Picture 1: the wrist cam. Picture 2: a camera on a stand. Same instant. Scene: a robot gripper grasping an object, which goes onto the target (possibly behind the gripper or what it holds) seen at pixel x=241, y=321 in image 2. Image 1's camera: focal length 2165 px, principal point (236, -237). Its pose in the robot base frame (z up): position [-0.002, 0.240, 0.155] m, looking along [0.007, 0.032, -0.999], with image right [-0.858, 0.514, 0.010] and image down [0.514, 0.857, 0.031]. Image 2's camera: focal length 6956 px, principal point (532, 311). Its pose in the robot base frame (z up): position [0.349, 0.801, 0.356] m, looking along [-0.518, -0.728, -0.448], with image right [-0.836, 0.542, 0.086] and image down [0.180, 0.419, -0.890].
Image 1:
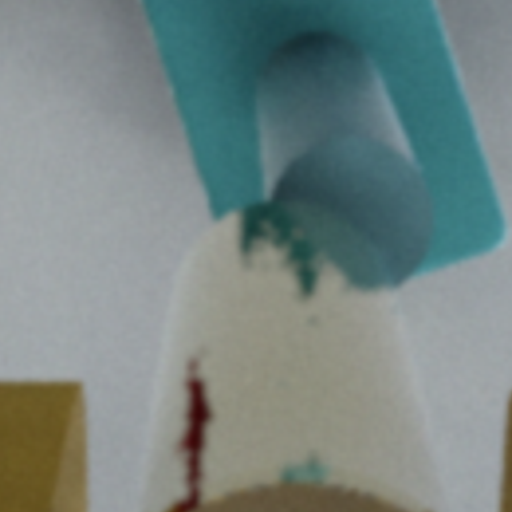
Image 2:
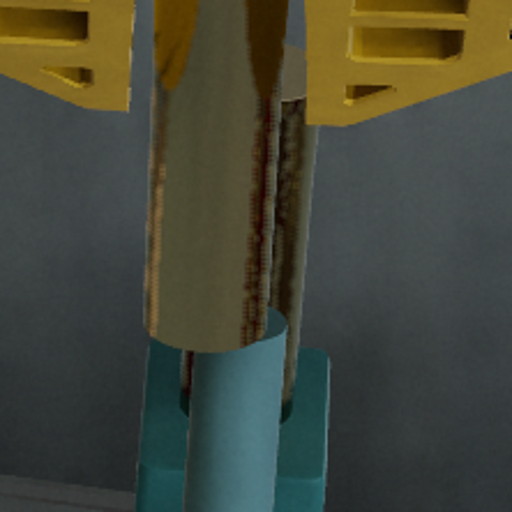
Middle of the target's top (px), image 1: (351, 219)
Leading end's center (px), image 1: (283, 312)
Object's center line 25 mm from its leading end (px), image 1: (290, 480)
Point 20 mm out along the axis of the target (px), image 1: (378, 323)
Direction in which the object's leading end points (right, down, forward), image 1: [0.01, -0.04, 1.00]
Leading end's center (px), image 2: (205, 323)
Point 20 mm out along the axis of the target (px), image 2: (255, 144)
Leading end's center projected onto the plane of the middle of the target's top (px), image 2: (204, 339)
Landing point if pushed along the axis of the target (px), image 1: (282, 303)
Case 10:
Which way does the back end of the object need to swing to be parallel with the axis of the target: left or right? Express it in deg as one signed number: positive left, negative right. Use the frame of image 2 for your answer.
-1
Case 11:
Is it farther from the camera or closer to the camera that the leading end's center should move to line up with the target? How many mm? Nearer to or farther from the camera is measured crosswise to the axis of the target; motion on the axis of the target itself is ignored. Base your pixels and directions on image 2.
Farther, 4.8 mm
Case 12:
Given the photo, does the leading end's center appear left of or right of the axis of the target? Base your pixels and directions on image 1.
Left
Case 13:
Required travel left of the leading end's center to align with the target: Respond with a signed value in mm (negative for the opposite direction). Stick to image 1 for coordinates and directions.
-3.8
